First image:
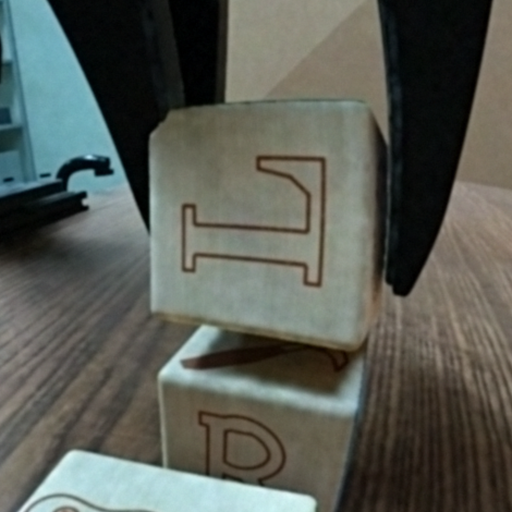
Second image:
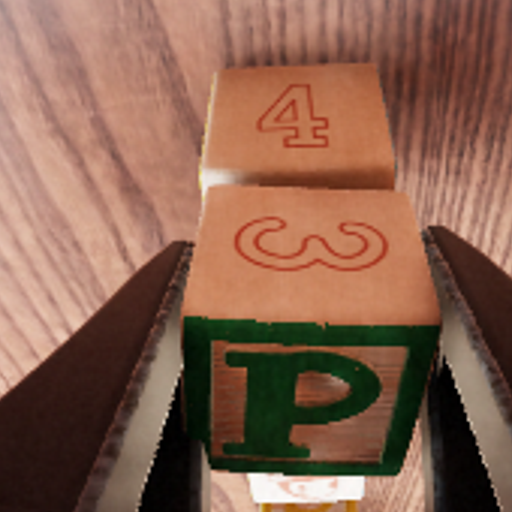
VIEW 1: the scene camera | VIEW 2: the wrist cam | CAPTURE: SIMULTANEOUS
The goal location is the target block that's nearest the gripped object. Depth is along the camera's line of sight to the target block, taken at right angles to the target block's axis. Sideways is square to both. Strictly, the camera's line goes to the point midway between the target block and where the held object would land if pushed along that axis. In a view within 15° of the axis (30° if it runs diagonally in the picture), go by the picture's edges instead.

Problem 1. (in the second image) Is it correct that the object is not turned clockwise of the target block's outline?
No
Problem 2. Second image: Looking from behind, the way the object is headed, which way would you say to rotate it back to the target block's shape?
Counterclockwise.
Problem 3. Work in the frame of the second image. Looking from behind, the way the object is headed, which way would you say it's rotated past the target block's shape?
Clockwise.
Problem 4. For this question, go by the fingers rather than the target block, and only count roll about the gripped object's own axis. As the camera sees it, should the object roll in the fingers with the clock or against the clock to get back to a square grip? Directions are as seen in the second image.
against the clock
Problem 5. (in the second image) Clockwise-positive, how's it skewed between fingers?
+6°
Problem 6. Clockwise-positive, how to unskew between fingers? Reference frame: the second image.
-6°
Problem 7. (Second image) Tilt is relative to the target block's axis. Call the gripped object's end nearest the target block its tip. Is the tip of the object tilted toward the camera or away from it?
away
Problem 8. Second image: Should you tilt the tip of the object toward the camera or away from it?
toward
